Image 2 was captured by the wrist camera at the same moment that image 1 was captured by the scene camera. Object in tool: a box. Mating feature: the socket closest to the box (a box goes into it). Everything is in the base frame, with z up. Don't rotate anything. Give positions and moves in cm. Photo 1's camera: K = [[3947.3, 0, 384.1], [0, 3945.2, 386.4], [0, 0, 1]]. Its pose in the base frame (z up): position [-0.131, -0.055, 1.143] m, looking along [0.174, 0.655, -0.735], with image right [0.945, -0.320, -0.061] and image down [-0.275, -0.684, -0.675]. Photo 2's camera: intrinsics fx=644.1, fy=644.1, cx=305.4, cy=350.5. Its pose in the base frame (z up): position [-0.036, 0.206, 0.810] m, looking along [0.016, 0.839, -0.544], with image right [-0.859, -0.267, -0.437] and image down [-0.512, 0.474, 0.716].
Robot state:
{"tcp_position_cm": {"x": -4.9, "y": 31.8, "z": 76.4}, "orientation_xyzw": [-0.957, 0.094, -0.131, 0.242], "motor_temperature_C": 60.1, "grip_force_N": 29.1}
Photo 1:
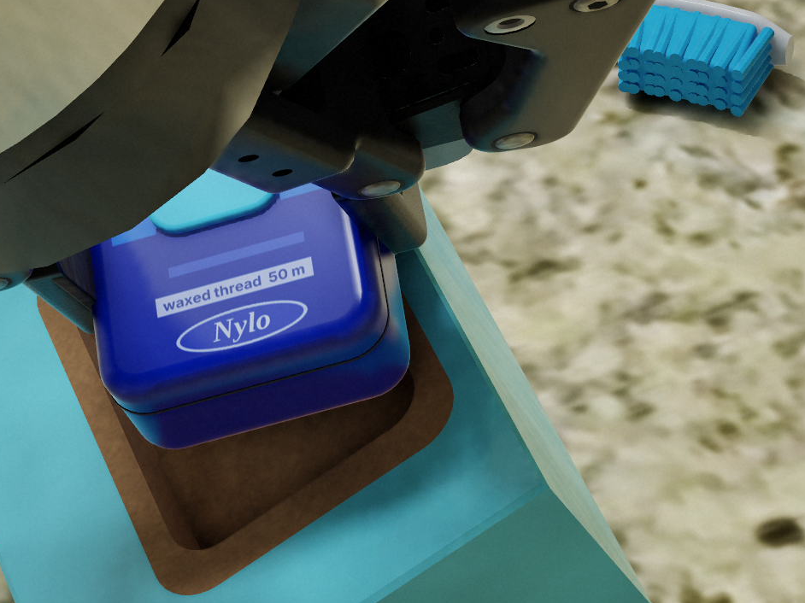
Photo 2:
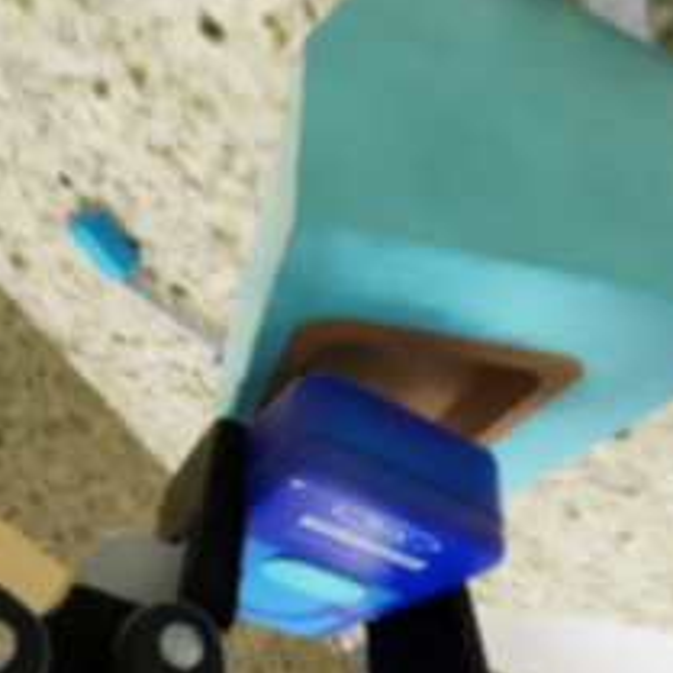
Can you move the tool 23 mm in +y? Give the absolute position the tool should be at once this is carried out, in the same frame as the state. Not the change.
{"x": -4.9, "y": 34.1, "z": 76.4}
